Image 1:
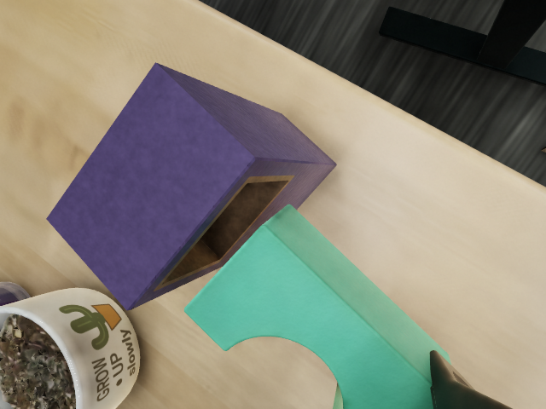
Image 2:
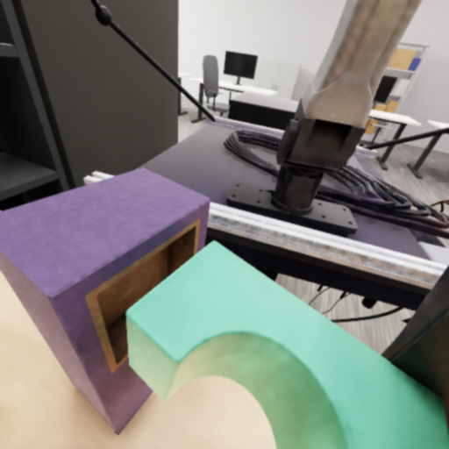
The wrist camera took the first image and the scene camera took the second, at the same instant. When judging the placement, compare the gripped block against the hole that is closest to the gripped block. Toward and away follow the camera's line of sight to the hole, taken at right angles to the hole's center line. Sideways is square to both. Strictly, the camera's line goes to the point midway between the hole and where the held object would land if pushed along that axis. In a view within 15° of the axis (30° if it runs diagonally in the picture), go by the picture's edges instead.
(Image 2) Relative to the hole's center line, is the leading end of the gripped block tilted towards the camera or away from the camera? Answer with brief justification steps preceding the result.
Leading end at x=171, y=300
50 mm back along its center line: x=301, y=412
If it were straight, that would be at x=313, y=401
The difference has a component of 4.9 px away from the camera
At about 0.98 px/mm, that's 4.9 / 0.98 = 5.0 mm
Its tail end leans asin(5.0 / 50) = 6° that way, so its leading end points towards the camera
Final answer: Towards
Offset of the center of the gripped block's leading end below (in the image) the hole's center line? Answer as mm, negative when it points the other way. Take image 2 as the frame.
-0.6
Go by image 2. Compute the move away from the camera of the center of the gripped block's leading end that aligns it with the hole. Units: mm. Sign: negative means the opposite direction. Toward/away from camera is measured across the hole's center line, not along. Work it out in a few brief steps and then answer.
Image 2: leading end at x=171, y=300, hole at x=158, y=292
Image 1: leading end at x=240, y=251, hole at x=231, y=227
Let g be the gap along the axis, d the offset away from image 2's camera, and s the offset downward in image 2
s ≈ -0.6 mm
In image 2 it looks 5.4 mm out along the axis: 0.9 g + 0.44 d = 5.4
In image 1 it looks -3.4 mm across the axis (right is positive): 0.76 d - 0.65 s = -3.4
Solving: g = 8.4 mm, d = -5.0 mm
Final answer: 5.0
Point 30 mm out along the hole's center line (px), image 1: x=295, y=292
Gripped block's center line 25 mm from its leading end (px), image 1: x=296, y=307
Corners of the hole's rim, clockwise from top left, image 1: x=247, y=183, x=289, y=180, x=220, y=259, x=161, y=284
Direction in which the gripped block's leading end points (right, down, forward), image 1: [-0.72, -0.69, 0.06]
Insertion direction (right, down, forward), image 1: [-0.70, -0.69, 0.19]
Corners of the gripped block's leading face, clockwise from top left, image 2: x=123, y=311, x=214, y=238, x=197, y=294, x=127, y=364
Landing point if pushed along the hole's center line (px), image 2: x=154, y=287
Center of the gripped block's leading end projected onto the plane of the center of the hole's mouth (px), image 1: x=221, y=233
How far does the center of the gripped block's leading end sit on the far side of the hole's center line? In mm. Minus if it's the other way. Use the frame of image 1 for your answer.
-3.8
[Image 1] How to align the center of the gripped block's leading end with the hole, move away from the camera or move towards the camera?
Away
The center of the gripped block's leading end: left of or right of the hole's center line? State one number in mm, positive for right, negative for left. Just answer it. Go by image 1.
-3.5
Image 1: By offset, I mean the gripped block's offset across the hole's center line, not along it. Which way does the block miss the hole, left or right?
left
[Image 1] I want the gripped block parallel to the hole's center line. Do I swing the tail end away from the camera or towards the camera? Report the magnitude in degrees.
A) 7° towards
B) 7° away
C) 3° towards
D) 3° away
A
